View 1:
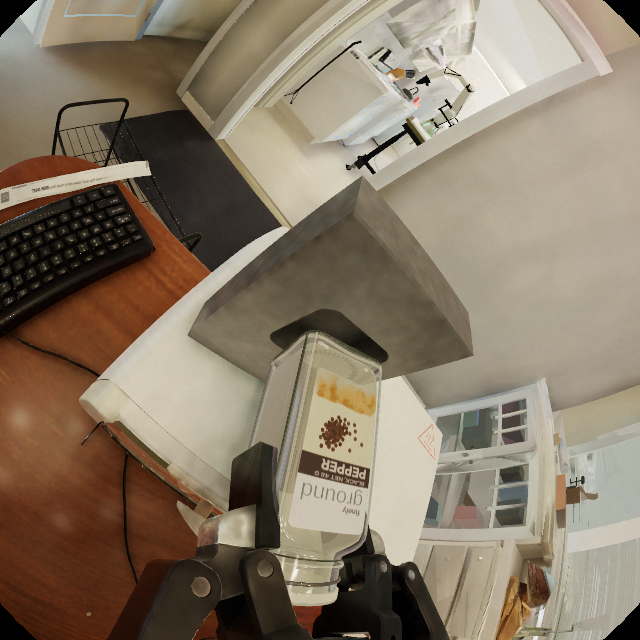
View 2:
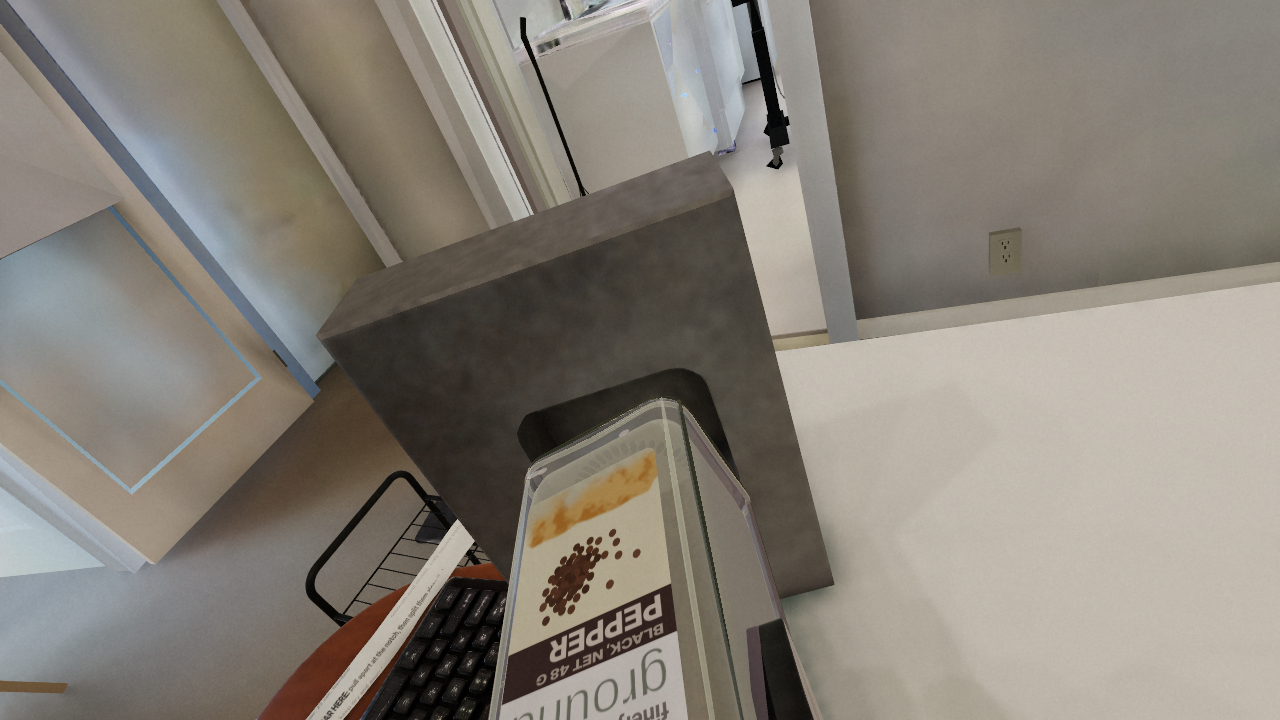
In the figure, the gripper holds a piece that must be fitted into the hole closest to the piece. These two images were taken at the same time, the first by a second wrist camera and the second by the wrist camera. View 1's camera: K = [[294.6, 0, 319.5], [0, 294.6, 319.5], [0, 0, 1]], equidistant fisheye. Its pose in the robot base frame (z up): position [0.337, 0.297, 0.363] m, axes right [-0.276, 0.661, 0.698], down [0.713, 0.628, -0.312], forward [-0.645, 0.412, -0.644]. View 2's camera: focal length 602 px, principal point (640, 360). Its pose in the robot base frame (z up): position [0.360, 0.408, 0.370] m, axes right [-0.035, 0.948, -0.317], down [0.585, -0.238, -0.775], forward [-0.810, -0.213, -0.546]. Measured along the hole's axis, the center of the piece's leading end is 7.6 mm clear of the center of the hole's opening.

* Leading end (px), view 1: (325, 362)
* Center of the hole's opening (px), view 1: (328, 348)
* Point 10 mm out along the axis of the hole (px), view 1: (324, 365)
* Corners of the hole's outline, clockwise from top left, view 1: (263, 336), (330, 303), (395, 359), (326, 378)
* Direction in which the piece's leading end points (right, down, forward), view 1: [0.16, -0.76, 0.63]
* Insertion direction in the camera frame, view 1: [0.20, -0.78, 0.60]
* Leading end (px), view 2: (639, 482)
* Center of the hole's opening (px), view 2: (633, 460)
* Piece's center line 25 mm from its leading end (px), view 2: (646, 566)
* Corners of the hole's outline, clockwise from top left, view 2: (505, 420), (698, 358), (746, 496), (581, 543)
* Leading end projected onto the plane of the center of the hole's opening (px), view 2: (637, 461)
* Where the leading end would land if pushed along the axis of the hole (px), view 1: (328, 349)
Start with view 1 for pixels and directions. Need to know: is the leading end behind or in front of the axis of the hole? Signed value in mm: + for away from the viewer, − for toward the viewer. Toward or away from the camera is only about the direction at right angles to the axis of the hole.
0.8
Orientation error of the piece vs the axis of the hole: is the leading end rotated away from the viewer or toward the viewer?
Away
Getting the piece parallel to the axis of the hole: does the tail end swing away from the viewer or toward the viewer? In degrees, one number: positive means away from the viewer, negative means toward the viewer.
2
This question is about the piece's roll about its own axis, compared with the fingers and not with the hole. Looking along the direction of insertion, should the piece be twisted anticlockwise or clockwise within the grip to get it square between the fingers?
clockwise
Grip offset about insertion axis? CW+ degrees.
-9°
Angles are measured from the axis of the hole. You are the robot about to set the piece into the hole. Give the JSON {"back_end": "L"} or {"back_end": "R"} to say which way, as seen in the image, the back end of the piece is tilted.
{"back_end": "R"}
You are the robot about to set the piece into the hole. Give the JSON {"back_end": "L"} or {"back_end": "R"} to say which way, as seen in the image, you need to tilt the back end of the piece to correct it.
{"back_end": "L"}
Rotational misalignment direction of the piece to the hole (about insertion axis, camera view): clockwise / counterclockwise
counterclockwise
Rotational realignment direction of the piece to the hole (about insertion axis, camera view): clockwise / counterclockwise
clockwise
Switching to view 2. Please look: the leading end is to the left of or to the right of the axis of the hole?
Right
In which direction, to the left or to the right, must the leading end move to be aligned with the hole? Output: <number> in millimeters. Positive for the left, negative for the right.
0.9
